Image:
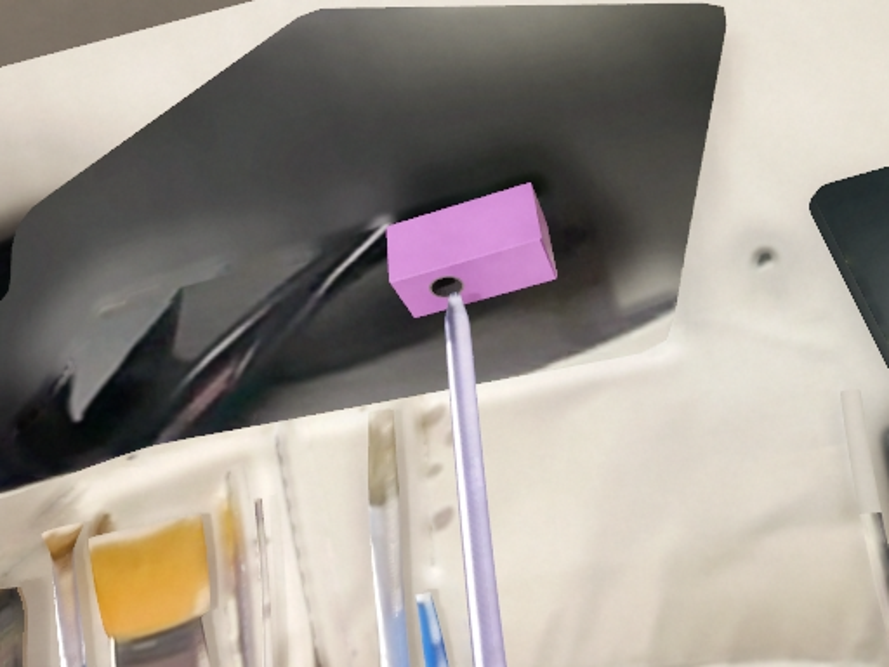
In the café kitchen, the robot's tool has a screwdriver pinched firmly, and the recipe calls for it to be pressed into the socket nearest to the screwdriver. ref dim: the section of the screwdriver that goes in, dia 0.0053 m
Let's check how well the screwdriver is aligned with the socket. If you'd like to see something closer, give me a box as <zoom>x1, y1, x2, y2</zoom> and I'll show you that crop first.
<zoom>330, 210, 530, 410</zoom>
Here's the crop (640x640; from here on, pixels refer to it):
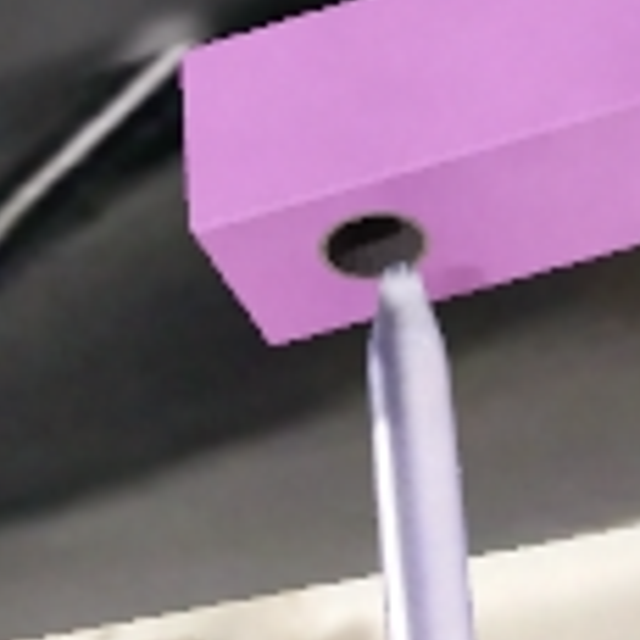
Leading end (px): (400, 272)
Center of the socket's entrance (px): (374, 246)
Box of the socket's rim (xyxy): [324, 215, 423, 276]
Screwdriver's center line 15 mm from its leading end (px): (417, 464)
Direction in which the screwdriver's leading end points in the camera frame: [-0.07, -0.83, 0.55]
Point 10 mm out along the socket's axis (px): (386, 367)
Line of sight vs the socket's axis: 52°
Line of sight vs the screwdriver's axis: 54°
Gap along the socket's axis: 4 mm
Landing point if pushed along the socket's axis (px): (395, 225)
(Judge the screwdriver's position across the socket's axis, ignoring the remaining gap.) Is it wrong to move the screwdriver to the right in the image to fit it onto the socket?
Yes
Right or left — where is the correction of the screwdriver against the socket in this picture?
Left
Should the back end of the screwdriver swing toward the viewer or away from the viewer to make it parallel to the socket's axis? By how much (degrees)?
Toward, 1°
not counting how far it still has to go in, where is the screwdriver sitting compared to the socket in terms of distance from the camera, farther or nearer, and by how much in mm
nearer, 2 mm
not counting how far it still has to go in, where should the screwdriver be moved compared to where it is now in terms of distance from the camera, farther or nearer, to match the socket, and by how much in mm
farther, 2 mm
